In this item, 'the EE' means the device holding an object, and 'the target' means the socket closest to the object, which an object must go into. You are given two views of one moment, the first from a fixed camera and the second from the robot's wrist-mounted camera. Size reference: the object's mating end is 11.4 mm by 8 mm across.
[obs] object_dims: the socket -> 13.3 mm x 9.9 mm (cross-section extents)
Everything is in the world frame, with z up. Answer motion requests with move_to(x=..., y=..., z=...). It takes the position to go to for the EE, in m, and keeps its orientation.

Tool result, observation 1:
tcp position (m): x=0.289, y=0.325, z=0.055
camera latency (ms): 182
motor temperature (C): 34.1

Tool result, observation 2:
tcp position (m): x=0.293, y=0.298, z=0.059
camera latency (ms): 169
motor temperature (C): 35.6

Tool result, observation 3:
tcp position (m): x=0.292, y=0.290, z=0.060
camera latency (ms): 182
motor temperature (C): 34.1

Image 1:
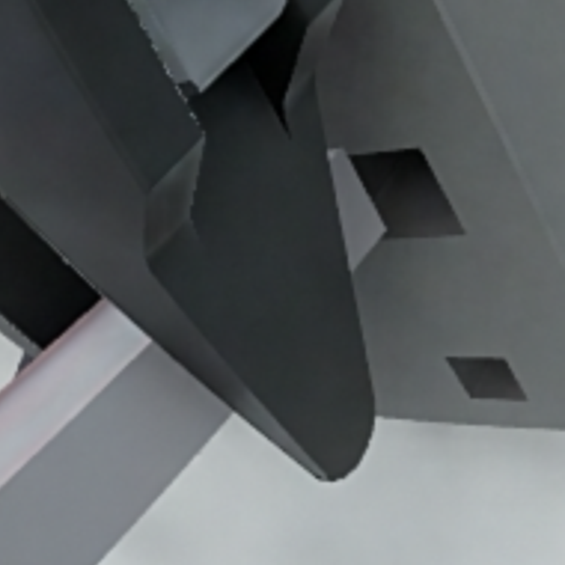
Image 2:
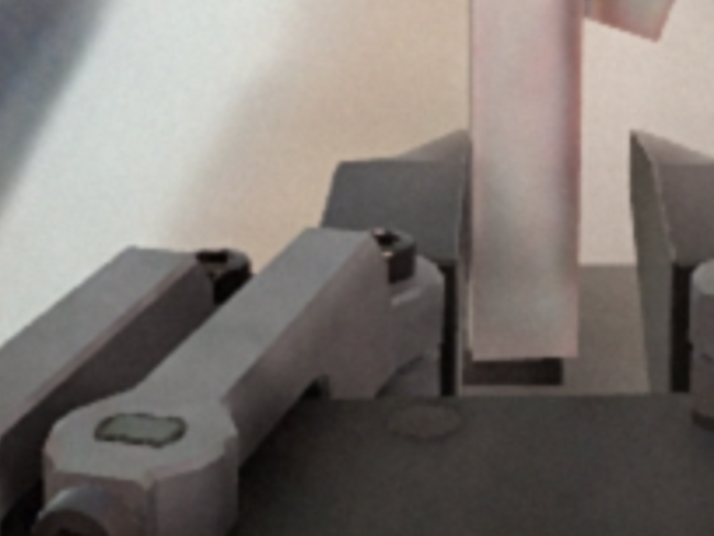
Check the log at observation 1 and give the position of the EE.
x=0.289, y=0.325, z=0.055

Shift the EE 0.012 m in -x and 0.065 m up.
move_to(x=0.280, y=0.290, z=0.125)
